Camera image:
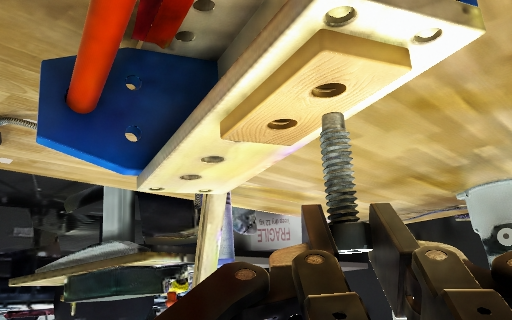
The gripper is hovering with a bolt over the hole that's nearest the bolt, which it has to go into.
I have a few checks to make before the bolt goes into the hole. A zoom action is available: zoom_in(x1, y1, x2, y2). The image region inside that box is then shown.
zoom_in(240, 40, 440, 240)
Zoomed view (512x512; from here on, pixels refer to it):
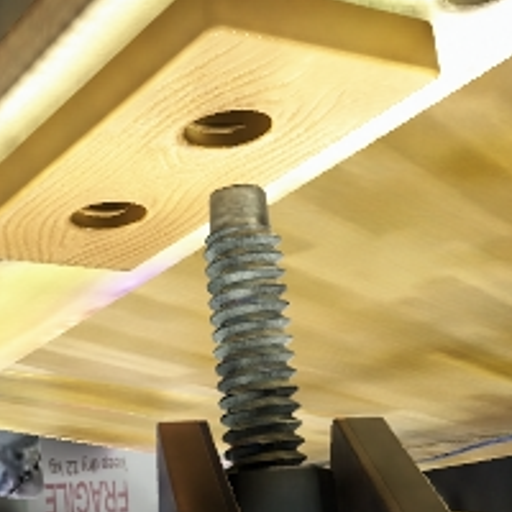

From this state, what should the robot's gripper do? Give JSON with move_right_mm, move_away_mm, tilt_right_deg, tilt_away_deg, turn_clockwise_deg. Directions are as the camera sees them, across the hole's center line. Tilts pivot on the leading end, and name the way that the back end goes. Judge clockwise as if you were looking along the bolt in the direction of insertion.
{"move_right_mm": -0.1, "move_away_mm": 2.1, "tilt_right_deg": 1, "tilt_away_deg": -2, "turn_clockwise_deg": 0}
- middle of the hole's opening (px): [227, 130]
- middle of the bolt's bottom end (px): [236, 192]
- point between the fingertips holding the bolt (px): [268, 485]
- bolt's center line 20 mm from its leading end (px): [250, 323]
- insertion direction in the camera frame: [-0.07, -0.95, 0.29]
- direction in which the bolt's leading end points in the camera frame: [-0.06, -0.96, 0.26]
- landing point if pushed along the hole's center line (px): [227, 124]
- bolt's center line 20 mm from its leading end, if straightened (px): [253, 322]
